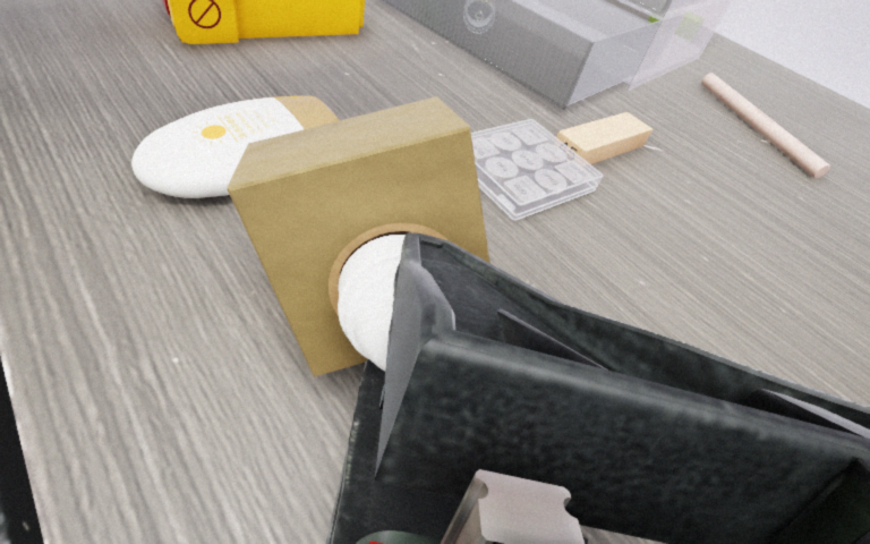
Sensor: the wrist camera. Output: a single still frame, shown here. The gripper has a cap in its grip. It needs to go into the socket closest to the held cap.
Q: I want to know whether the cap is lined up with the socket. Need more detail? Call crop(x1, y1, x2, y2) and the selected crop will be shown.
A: crop(260, 190, 500, 430)
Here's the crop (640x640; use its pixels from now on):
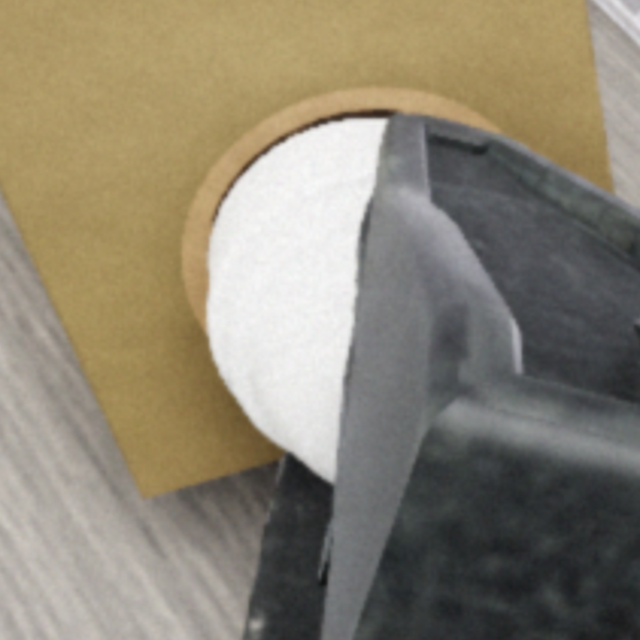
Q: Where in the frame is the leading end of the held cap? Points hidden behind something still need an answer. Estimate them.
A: (362, 253)
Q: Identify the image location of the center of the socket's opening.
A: (368, 254)
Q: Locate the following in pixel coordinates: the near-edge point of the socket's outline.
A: (333, 114)
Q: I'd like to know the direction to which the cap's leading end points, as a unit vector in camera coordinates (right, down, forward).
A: [-0.22, -0.49, 0.84]
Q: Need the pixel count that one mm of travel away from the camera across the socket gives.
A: 7.3
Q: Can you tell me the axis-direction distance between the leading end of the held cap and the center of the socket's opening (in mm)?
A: 3.6 mm
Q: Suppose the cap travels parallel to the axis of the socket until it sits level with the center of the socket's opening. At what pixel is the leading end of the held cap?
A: (357, 237)
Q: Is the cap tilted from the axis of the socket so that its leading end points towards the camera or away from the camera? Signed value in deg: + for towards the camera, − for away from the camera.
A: 0
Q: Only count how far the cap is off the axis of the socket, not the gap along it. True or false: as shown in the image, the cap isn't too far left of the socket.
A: False
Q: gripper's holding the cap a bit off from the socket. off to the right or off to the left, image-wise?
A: to the left
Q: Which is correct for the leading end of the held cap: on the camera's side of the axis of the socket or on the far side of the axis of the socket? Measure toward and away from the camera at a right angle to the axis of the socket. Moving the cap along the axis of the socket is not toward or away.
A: camera's side
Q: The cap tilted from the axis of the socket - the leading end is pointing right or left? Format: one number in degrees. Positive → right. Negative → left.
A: -1
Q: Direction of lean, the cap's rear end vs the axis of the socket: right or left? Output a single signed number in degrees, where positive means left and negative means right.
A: -1
